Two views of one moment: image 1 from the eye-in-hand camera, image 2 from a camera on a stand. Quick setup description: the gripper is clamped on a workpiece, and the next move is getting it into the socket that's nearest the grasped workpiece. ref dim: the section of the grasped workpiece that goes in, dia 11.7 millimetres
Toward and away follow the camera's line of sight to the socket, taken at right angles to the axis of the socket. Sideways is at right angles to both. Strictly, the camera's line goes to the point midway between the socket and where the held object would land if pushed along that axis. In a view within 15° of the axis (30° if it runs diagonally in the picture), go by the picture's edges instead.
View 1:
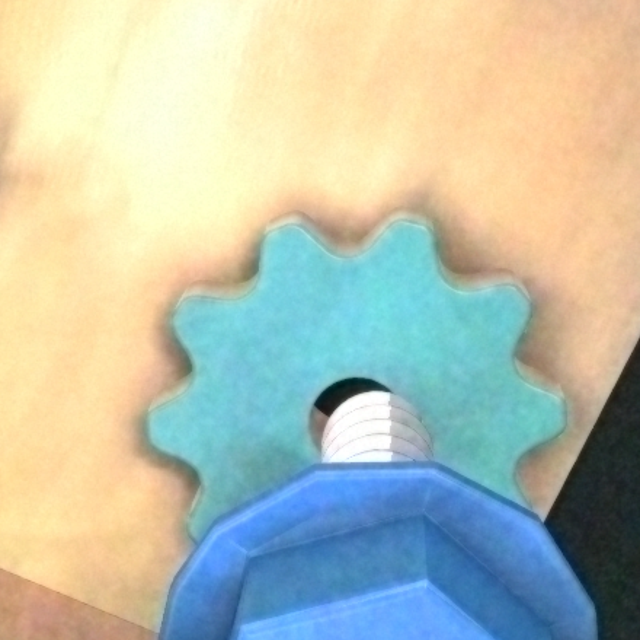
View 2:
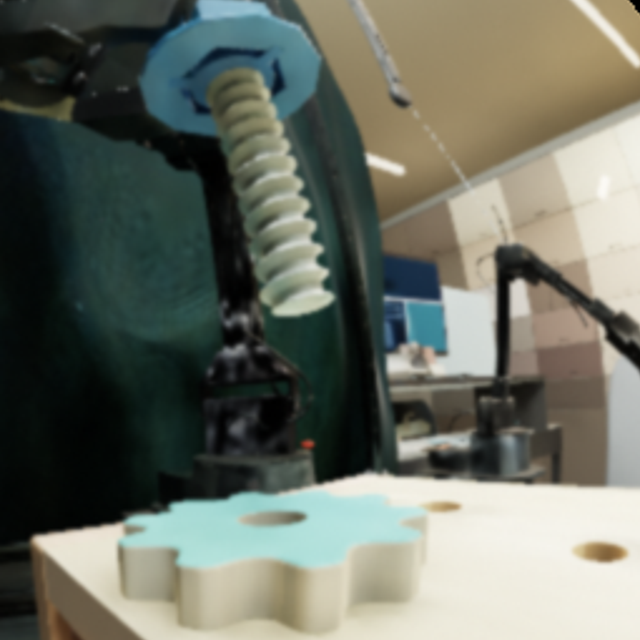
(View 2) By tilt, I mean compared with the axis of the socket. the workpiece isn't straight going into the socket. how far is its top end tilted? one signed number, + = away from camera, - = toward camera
+2°
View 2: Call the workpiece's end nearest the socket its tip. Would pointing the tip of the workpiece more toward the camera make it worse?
Yes
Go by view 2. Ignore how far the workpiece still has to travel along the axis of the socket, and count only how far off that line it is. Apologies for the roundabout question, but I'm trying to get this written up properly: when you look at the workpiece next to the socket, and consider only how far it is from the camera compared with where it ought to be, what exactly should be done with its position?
Move it farther from the camera
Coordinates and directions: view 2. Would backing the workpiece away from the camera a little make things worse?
No
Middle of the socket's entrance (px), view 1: [357, 423]
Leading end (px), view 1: [374, 435]
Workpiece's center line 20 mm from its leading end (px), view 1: [374, 515]
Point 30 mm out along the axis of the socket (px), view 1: [354, 506]
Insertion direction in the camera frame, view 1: [0.03, -0.31, 0.95]
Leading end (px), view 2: [303, 309]
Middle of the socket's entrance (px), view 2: [272, 517]
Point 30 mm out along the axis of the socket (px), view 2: [259, 337]
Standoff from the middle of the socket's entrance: 32.9 mm
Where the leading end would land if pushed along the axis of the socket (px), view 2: [318, 523]
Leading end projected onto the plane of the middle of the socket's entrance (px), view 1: [374, 354]
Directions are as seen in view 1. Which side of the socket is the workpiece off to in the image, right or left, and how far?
Right, 2.0 mm
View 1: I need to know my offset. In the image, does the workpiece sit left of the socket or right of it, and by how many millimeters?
Right of it, 2.0 mm
